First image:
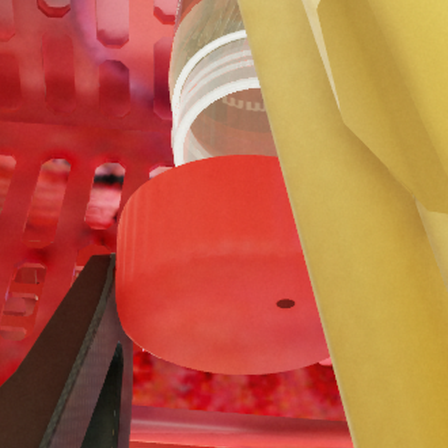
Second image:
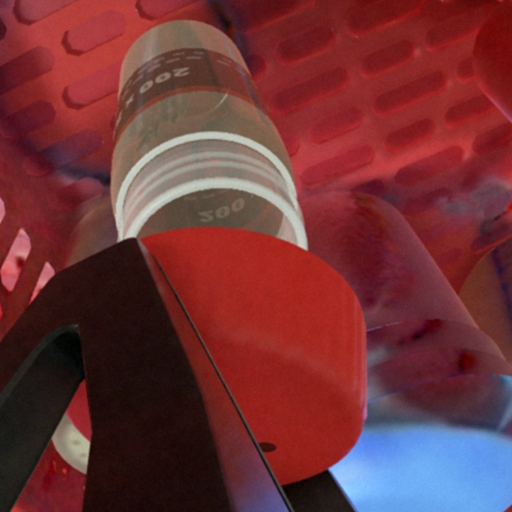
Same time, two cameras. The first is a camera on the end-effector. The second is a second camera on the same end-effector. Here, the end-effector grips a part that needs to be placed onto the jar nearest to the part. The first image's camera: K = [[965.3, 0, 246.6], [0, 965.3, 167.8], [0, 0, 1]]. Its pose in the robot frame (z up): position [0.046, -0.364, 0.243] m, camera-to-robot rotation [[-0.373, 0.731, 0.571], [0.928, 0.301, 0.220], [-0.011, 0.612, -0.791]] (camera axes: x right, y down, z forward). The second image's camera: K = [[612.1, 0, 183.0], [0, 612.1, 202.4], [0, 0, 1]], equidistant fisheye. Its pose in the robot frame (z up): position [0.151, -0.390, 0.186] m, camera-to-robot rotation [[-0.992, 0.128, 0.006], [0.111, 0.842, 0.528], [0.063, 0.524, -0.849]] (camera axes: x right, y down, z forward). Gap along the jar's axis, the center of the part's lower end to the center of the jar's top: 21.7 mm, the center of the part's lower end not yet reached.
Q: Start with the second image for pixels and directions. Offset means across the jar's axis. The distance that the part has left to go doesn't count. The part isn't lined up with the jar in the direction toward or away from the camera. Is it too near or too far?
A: Too near
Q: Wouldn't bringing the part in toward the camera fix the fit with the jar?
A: No
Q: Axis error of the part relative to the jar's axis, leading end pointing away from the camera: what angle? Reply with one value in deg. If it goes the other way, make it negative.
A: -5
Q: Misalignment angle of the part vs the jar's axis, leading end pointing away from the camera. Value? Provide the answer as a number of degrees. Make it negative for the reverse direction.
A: -5
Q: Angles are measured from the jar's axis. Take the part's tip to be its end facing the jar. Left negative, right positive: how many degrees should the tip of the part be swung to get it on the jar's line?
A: -13°
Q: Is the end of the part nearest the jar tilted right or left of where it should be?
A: right
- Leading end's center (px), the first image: [244, 232]
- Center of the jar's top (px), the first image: [264, 157]
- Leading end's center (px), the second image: [222, 333]
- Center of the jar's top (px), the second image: [215, 262]
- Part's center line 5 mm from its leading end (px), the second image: [218, 359]
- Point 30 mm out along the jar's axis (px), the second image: [237, 387]
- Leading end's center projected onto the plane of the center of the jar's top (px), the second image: [208, 249]
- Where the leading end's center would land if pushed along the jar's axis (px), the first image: [246, 156]
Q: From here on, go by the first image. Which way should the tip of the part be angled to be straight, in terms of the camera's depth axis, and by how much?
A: Away from the camera, 14°
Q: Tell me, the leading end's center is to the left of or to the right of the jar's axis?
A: Left
